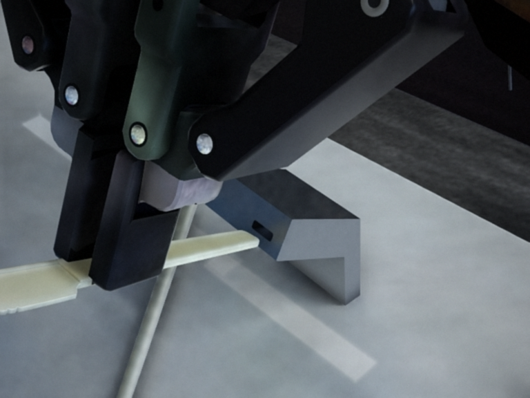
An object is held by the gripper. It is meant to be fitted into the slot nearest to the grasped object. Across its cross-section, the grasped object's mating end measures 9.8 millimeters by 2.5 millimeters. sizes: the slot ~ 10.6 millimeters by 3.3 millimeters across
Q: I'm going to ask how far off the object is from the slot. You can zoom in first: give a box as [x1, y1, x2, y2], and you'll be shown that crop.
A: [170, 150, 300, 280]
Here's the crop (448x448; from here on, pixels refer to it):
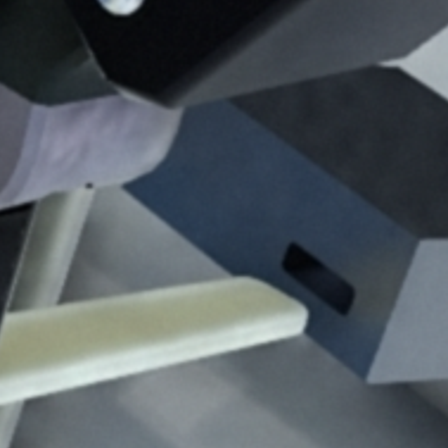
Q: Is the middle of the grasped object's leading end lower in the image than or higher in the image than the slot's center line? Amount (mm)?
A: 2.3 mm lower
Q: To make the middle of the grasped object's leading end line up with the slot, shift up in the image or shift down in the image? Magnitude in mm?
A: 2.3 mm up
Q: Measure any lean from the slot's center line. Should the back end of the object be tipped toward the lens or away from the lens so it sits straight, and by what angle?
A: Away from the lens, 11°
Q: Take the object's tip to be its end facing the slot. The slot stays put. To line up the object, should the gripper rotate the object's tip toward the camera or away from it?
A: Rotate the tip 11° toward the camera.
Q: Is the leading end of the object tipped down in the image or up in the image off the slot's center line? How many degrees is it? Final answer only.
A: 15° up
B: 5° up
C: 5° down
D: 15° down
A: B
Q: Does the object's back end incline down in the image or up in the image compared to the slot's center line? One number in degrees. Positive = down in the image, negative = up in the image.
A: +5
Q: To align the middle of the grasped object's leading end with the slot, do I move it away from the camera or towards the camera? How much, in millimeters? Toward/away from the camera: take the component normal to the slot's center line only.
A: 1.2 mm towards
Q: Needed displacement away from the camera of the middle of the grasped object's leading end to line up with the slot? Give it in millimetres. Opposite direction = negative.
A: -1.2
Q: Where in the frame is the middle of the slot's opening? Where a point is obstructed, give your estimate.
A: (318, 278)
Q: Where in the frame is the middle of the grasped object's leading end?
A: (280, 302)
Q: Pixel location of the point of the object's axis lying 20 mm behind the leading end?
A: (158, 326)
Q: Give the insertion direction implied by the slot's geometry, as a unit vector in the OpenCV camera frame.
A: [0.70, 0.01, 0.71]
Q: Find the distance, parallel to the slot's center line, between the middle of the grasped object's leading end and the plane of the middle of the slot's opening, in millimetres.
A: 4.1 mm
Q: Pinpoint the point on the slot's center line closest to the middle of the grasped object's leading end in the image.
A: (289, 279)
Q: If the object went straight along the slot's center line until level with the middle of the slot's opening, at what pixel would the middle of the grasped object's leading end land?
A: (309, 301)
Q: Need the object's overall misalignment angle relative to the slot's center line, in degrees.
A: 12
